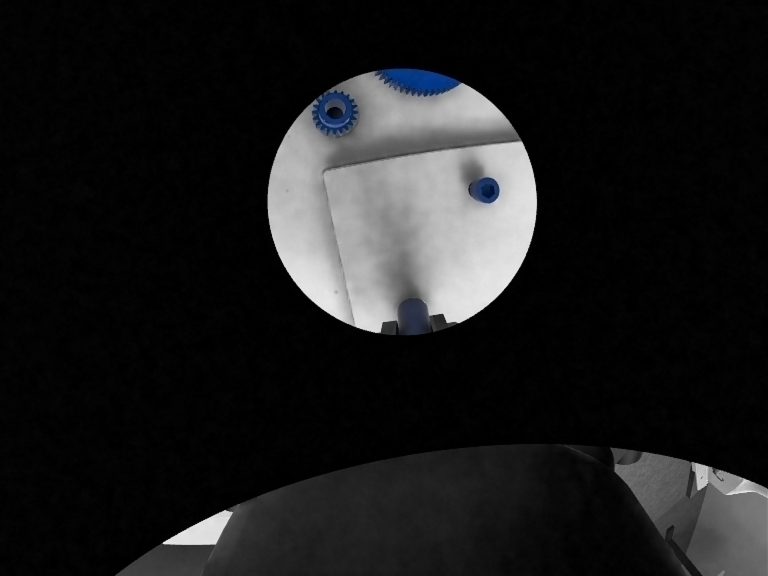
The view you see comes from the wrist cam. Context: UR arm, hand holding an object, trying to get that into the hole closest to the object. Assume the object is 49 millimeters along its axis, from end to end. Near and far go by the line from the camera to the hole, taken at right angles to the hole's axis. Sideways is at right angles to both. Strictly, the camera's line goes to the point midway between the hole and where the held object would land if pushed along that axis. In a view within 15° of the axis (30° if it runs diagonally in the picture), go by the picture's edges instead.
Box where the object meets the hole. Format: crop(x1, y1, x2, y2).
crop(360, 260, 460, 360)
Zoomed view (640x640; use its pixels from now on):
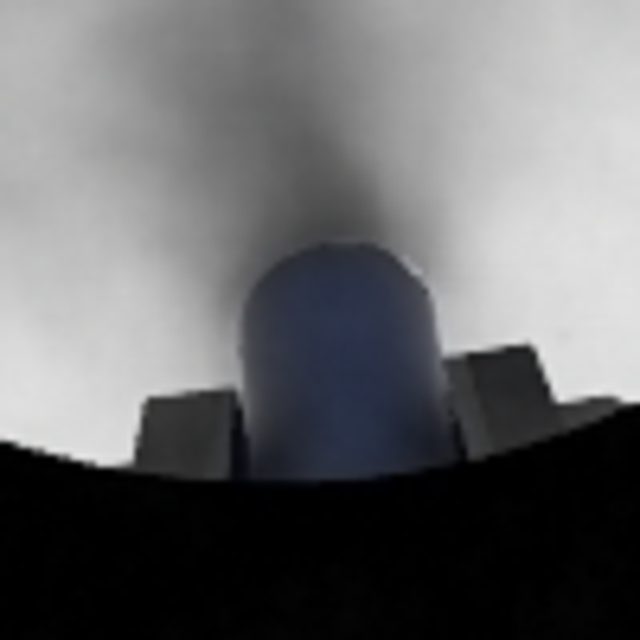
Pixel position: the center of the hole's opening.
[338, 338]
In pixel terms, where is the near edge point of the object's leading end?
[289, 252]
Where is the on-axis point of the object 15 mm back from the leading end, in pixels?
[348, 427]
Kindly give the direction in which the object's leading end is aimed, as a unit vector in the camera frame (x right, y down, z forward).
[0.01, -0.45, 0.89]
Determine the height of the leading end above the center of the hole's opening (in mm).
2.7 mm
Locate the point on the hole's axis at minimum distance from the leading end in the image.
[345, 349]
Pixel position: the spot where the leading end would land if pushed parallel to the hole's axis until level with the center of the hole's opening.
[330, 316]
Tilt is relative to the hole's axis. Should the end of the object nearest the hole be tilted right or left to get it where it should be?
left
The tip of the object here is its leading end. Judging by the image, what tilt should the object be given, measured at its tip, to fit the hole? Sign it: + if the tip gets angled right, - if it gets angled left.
-12°
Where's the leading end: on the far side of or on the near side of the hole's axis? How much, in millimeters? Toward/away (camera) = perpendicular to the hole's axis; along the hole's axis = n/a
Near side, 2.1 mm
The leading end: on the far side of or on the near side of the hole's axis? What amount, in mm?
Near side, 2.1 mm
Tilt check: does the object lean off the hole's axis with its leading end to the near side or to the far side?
Near side
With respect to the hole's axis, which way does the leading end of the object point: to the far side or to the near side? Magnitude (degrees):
Near side, 4°
